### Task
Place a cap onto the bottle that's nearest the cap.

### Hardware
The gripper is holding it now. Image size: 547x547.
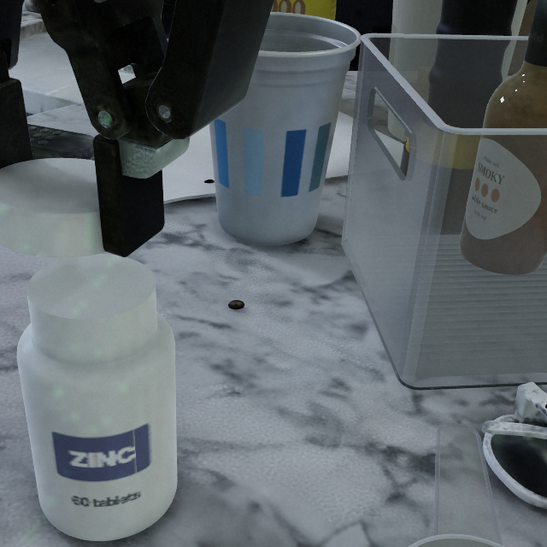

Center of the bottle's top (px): (92, 283)
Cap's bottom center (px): (65, 223)
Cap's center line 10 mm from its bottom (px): (64, 194)
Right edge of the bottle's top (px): (155, 277)
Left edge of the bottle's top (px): (26, 289)
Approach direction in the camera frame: [-0.05, 0.86, 0.51]
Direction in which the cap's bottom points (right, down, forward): [-0.09, 0.88, 0.46]
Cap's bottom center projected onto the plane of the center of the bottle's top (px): (71, 279)

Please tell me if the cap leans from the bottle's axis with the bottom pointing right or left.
Left

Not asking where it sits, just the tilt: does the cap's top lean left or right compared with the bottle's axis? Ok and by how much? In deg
3 deg right

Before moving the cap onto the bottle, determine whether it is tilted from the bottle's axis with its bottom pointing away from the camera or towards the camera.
Towards

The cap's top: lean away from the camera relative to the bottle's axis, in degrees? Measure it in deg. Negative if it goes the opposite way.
+2

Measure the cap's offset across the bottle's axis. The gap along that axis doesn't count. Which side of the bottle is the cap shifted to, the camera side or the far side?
The far side, 4.0 mm.

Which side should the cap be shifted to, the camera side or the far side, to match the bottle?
The camera side, 4.0 mm.
